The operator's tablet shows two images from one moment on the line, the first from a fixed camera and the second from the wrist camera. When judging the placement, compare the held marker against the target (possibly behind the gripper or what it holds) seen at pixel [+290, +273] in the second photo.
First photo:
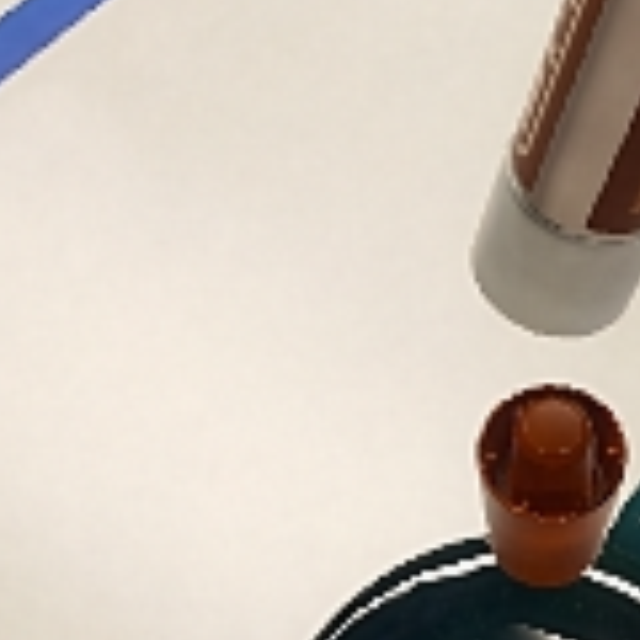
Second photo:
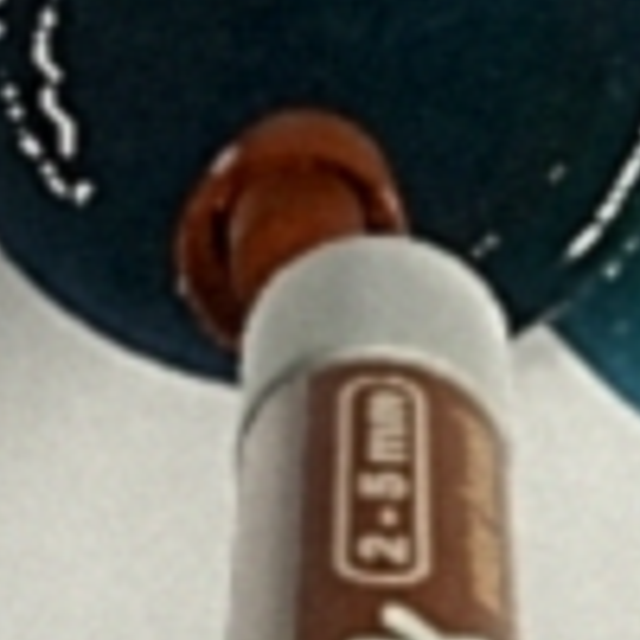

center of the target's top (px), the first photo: [554, 427]
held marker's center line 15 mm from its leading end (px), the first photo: [591, 178]
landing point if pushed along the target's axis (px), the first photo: [544, 376]
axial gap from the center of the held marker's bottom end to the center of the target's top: 22 mm

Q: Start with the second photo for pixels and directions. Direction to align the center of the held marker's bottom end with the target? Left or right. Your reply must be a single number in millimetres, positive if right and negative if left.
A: -7

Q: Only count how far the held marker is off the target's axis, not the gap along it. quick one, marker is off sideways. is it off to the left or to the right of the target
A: to the right
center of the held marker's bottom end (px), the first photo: [552, 269]

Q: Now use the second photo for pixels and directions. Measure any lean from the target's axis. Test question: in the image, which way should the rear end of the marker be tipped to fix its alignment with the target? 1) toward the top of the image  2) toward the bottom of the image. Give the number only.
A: 1
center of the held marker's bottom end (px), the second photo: [375, 351]
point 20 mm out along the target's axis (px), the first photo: [562, 333]
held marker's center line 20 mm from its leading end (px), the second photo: [374, 503]
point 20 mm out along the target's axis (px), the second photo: [277, 343]
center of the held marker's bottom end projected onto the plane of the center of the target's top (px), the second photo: [380, 273]

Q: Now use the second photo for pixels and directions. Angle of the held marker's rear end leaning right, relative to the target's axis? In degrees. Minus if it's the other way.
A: 0
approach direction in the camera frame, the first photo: [-0.07, 0.64, 0.76]
